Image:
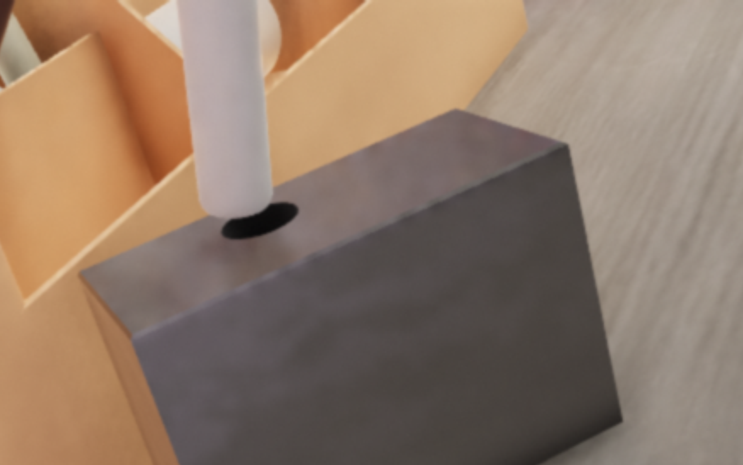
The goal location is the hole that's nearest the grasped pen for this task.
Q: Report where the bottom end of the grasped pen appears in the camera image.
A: [236, 204]
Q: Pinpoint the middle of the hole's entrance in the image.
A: [259, 220]
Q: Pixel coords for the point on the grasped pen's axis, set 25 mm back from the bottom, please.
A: [219, 25]
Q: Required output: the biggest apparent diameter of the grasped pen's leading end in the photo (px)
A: 74 px
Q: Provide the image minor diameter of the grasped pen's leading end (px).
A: 34 px
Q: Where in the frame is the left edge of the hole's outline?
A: [220, 233]
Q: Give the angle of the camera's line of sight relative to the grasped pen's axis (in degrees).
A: 63 degrees
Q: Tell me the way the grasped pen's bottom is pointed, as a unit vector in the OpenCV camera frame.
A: [0.08, 0.83, 0.56]
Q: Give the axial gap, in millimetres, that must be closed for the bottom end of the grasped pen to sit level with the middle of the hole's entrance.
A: 4 mm
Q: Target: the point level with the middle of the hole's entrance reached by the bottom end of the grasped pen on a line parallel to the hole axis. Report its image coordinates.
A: [245, 231]
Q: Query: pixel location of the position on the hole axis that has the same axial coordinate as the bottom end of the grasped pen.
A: [250, 193]
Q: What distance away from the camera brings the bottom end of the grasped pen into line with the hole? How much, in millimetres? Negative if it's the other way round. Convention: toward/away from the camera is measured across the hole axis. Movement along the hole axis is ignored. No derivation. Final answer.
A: 3
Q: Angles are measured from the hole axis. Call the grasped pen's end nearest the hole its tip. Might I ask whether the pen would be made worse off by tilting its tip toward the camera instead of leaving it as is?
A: No
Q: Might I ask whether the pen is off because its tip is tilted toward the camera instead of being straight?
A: No
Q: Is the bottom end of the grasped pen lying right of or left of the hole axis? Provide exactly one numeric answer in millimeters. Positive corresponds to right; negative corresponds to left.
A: -2
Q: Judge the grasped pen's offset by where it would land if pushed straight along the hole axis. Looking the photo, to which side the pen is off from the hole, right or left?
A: Left
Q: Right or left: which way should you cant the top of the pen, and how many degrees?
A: Left, 11 degrees
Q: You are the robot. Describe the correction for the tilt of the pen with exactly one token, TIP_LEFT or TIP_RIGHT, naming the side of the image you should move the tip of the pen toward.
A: TIP_RIGHT
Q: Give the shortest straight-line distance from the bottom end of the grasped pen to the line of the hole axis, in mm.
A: 3 mm
